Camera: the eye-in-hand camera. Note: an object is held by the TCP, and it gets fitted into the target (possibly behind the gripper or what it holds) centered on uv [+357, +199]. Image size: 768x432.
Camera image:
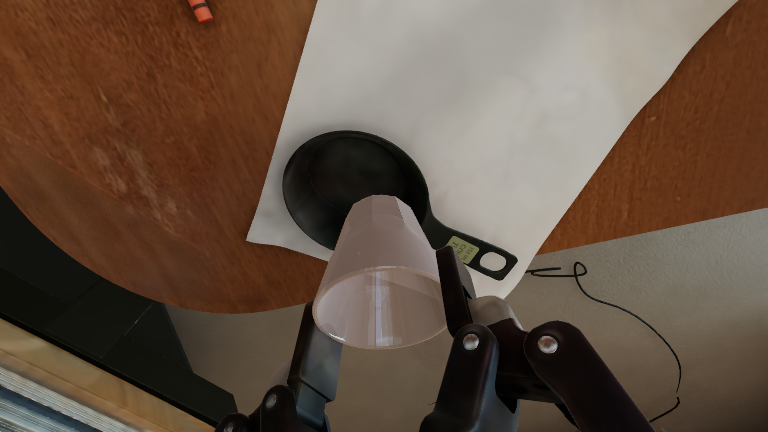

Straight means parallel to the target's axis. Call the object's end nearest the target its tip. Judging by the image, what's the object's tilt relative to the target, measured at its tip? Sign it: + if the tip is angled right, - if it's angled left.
-2°
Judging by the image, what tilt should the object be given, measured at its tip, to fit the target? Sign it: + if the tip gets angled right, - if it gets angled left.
2°
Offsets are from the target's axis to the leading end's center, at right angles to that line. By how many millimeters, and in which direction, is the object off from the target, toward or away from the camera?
2.1 mm toward the camera
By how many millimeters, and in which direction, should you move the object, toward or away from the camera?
2.1 mm away from the camera
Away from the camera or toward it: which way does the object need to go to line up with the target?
away
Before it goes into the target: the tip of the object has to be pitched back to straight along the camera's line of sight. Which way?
Away from the lens
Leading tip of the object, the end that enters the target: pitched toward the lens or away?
Toward the lens
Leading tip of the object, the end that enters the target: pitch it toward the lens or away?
Away
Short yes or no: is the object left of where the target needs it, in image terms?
No
